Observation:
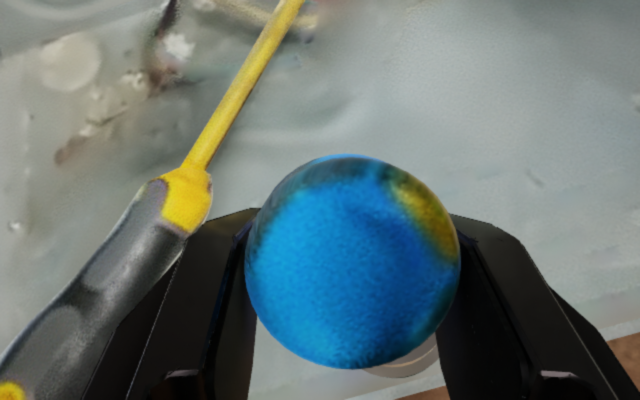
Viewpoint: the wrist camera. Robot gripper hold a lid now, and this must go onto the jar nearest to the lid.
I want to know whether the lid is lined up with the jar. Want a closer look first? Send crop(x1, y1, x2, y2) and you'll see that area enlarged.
crop(260, 50, 610, 400)
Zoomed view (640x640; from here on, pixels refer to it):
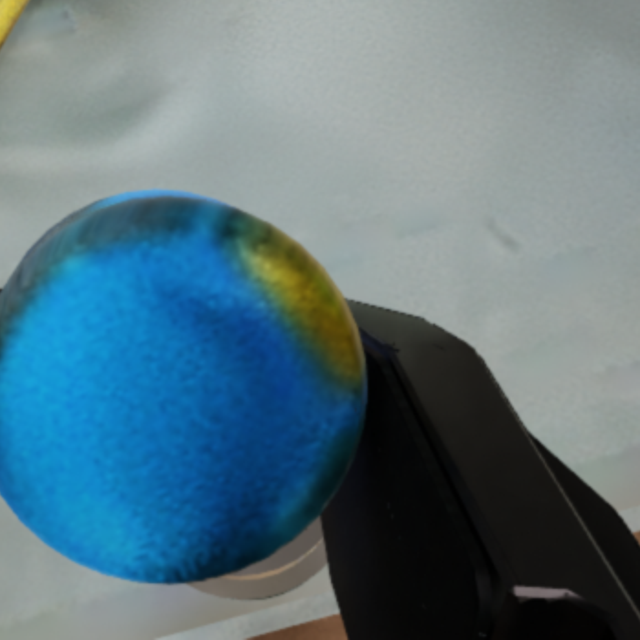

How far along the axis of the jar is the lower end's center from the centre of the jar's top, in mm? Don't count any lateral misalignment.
Unclear when looking along the axis: about 17 to 29 mm. A side view would help.
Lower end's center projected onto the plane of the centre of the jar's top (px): (175, 394)
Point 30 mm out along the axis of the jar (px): (220, 403)
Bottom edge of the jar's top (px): (238, 577)
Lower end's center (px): (156, 352)
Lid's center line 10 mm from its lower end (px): (163, 377)

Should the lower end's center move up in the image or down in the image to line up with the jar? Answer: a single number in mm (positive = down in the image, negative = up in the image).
7.5

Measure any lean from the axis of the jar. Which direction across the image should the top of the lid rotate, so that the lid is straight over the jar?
Left

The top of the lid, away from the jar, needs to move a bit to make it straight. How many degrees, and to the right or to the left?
9° to the left

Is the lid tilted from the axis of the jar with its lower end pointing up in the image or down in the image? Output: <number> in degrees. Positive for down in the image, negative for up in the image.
-28

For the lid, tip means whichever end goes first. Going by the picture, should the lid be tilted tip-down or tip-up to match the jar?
tip-down
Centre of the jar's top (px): (233, 455)
